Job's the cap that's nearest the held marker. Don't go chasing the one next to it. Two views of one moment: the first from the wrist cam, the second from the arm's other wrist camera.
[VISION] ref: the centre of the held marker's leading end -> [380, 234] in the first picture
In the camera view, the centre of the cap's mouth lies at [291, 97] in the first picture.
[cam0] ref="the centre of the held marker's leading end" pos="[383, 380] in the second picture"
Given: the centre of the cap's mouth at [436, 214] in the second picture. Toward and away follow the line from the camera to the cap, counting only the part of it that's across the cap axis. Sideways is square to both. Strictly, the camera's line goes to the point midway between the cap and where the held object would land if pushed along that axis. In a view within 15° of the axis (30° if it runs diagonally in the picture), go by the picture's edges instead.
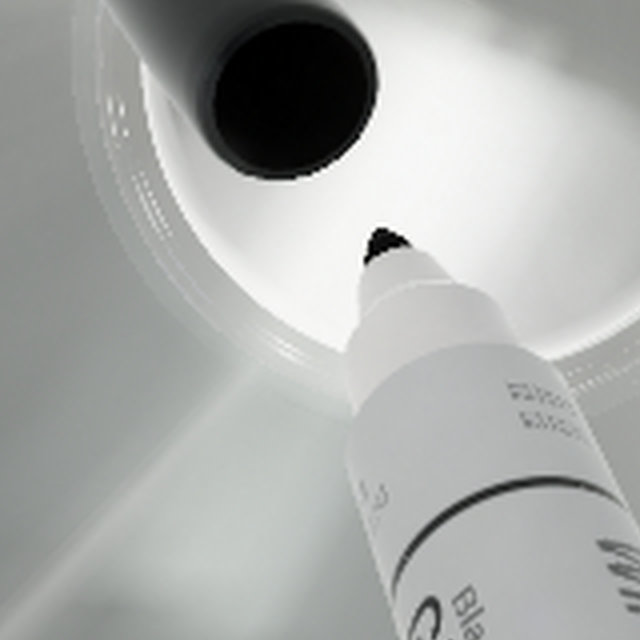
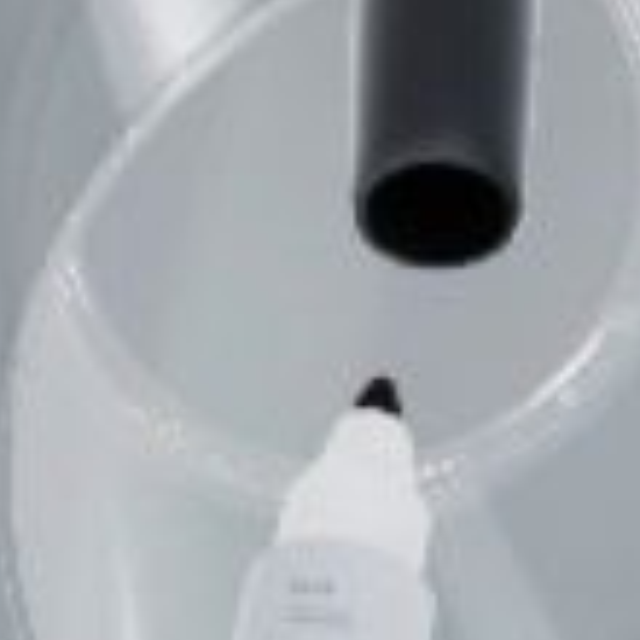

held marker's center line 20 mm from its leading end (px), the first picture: [445, 397]
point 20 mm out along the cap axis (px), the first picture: [375, 206]
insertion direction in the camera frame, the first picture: [-0.36, -0.48, 0.80]
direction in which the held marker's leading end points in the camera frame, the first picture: [-0.24, -0.56, 0.79]
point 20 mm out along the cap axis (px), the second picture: [429, 396]
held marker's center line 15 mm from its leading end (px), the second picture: [357, 510]
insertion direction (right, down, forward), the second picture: [0.06, -0.92, 0.39]
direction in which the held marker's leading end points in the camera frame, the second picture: [0.16, -0.86, 0.49]
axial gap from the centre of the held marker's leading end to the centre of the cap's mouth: 16.7 mm
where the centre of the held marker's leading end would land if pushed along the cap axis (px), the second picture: [391, 231]
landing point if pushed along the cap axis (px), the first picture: [311, 143]
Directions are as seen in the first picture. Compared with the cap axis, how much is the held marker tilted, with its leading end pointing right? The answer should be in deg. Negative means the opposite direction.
9.0
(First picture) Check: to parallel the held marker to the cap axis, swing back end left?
no
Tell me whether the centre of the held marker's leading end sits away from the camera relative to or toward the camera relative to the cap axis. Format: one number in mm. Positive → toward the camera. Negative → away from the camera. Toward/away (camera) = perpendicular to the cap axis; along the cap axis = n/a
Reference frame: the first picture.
-4.7
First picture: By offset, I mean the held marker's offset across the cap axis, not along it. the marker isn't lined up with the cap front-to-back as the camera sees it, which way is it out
back, away from the camera
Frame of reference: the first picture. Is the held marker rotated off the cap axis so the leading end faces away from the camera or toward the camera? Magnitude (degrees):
0.0 deg
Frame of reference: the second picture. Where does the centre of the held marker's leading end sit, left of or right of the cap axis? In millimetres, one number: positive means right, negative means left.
-4.1
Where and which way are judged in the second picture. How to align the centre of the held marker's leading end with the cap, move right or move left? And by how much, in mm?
4.1 mm right
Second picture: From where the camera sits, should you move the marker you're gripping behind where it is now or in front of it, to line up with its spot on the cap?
In front
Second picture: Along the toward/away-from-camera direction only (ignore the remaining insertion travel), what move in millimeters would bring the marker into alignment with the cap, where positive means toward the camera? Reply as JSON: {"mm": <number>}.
{"mm": 2.5}
